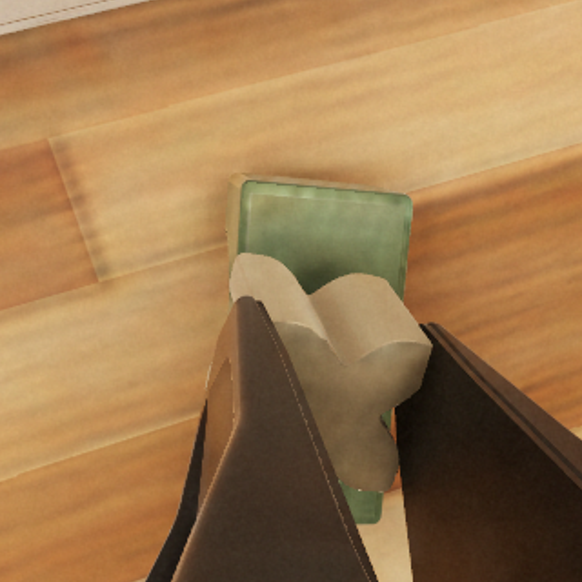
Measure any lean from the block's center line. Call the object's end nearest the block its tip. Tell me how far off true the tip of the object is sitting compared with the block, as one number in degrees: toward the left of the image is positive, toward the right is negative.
2°
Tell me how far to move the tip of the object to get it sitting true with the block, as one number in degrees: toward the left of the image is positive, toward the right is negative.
-2°
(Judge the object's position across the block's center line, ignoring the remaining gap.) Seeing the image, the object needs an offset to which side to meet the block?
The right
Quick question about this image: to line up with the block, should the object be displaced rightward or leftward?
It should be displaced rightward.
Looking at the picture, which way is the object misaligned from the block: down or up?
Up
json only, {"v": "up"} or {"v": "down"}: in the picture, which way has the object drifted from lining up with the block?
{"v": "up"}
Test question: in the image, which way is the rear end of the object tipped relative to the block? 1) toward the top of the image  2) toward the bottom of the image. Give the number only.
2
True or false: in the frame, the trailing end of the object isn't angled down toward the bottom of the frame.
False
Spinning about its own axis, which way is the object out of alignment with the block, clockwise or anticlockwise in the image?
It's out clockwise.
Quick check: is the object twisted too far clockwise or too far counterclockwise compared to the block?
clockwise
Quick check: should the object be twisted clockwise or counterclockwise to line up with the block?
counterclockwise
